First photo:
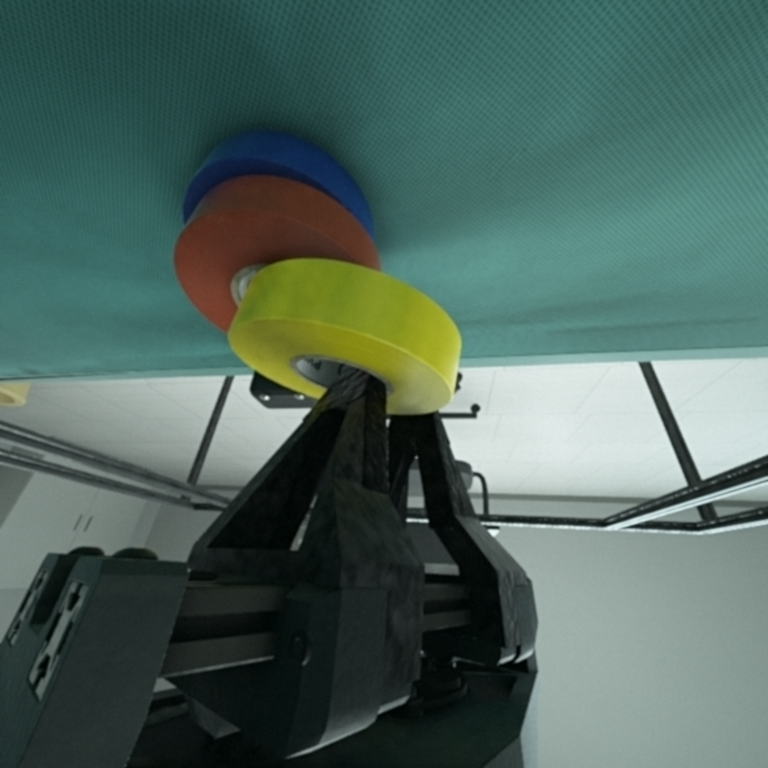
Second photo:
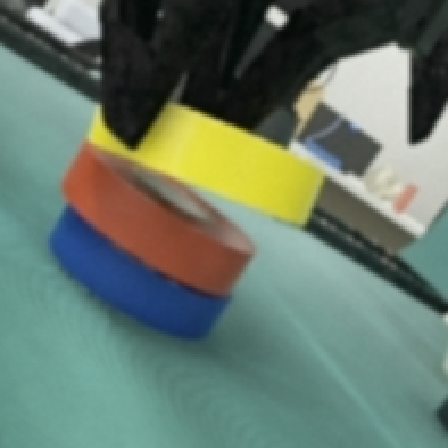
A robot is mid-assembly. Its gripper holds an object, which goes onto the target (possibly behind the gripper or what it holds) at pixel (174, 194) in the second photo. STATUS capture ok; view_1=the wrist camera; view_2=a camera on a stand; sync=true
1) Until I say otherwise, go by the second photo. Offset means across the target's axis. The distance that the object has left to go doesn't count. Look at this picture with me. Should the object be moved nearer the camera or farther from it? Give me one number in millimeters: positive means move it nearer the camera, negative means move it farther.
-29.2 mm
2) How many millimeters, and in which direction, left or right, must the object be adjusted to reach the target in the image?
5.2 mm, left
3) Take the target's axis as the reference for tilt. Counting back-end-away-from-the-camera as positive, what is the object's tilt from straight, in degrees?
7 degrees
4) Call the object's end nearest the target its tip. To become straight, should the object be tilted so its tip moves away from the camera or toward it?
It should be tilted so its tip moves away from the camera.
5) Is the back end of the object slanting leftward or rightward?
It slants leftward.
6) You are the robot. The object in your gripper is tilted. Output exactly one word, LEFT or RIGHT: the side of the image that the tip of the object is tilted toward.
RIGHT
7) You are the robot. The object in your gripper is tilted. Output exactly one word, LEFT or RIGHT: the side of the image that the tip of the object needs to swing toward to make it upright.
LEFT
